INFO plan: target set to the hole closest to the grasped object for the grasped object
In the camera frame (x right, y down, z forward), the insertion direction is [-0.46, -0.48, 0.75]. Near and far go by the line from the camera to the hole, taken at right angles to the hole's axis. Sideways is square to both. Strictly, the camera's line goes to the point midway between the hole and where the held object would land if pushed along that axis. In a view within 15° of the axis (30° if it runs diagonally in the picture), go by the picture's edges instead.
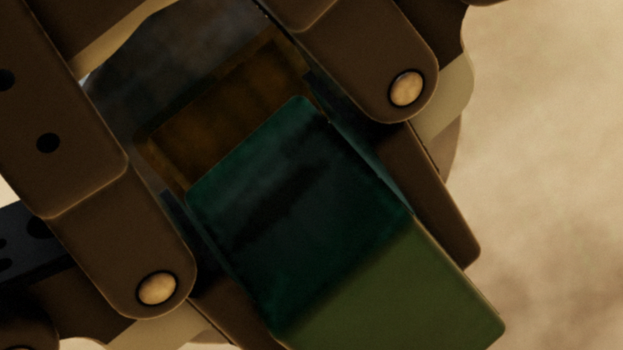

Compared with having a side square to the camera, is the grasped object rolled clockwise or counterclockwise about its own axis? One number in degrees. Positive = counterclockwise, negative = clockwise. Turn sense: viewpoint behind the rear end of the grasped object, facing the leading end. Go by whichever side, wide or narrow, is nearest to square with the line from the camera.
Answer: 5

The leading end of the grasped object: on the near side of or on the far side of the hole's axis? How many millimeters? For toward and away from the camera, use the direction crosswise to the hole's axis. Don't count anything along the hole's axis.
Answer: Far side, 6 mm

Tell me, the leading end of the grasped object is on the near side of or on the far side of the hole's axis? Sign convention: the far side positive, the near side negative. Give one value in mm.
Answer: 6

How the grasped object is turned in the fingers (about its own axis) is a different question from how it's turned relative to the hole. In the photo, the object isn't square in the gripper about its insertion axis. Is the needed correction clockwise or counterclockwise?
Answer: Clockwise

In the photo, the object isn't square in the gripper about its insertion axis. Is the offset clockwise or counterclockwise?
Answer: Counterclockwise

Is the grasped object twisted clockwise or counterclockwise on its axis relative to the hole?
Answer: Counterclockwise

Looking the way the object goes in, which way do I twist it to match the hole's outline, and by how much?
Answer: Clockwise, 5°
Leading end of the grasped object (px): (297, 200)
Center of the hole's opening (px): (277, 167)
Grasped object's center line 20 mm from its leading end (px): (352, 270)
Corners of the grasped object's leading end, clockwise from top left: (176, 193), (296, 86), (401, 207), (298, 297)
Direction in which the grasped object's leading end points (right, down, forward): [-0.48, -0.54, 0.69]
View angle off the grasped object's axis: 45°
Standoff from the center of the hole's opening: 3 mm
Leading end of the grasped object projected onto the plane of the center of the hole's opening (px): (290, 191)
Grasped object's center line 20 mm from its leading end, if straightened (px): (349, 262)
